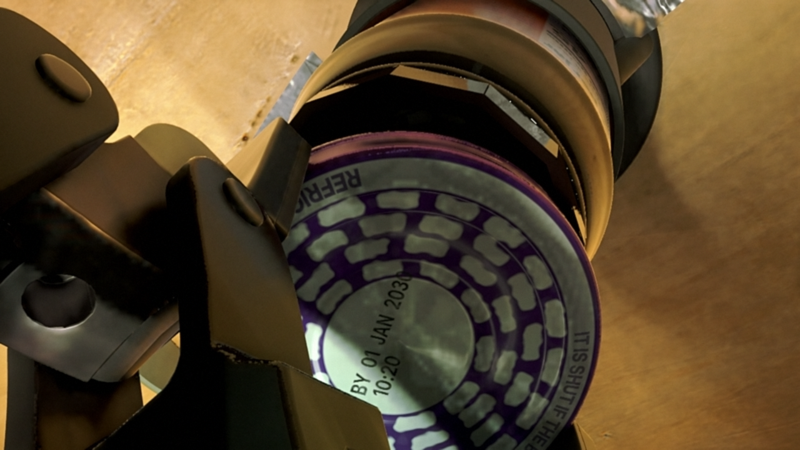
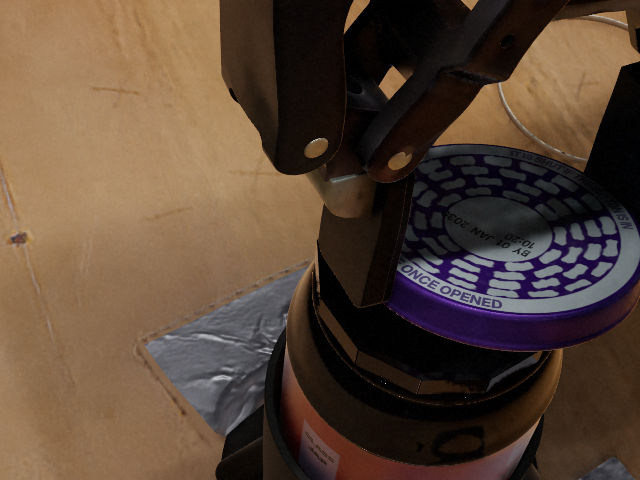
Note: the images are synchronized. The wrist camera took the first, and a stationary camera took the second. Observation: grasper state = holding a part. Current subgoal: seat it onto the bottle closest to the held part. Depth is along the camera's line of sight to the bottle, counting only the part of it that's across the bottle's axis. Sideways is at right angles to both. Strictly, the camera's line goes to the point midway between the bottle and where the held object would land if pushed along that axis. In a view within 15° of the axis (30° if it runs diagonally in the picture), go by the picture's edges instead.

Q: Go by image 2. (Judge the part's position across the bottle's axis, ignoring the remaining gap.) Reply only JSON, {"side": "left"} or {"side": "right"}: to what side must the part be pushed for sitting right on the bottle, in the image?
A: {"side": "left"}

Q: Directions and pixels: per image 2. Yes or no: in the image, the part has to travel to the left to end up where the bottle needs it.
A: Yes

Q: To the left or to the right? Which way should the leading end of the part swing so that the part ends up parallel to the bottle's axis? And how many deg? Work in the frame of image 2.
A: left, 5.5°

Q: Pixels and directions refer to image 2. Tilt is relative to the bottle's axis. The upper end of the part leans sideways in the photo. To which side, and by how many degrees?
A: Left, 5.5°

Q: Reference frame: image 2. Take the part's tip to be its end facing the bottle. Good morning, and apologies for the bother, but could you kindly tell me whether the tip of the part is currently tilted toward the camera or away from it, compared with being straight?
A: Toward

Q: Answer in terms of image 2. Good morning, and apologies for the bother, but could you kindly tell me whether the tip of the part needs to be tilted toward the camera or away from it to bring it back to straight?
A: Away
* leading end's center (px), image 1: (394, 328)
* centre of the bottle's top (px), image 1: (407, 245)
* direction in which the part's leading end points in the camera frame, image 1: [-0.12, -0.31, 0.94]
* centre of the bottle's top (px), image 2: (442, 267)
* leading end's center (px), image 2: (492, 253)
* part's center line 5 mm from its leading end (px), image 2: (496, 235)
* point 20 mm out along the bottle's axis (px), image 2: (456, 221)
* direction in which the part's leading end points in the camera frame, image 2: [-0.08, 0.80, 0.60]
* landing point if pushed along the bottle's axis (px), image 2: (483, 279)
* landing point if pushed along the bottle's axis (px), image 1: (409, 295)
